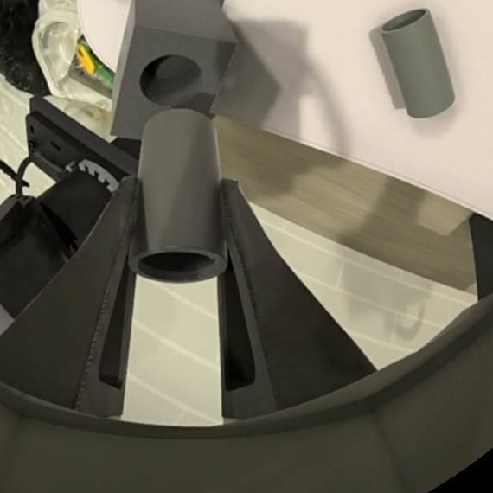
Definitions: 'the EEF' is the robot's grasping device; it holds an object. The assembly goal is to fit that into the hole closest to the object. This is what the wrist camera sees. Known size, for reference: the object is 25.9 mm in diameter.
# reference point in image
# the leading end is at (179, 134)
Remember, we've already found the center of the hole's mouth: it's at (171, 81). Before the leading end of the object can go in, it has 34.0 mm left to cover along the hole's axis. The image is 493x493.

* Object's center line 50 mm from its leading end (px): (177, 267)
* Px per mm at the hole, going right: 2.3
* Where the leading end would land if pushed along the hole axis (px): (170, 78)
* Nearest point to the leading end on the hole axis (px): (180, 138)

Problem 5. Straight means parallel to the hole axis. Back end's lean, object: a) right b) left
b

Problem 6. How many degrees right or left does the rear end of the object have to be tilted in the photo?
7° right.

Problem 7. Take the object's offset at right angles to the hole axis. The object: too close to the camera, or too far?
Too close

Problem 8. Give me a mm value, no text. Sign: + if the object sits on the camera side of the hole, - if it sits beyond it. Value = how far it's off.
1.8
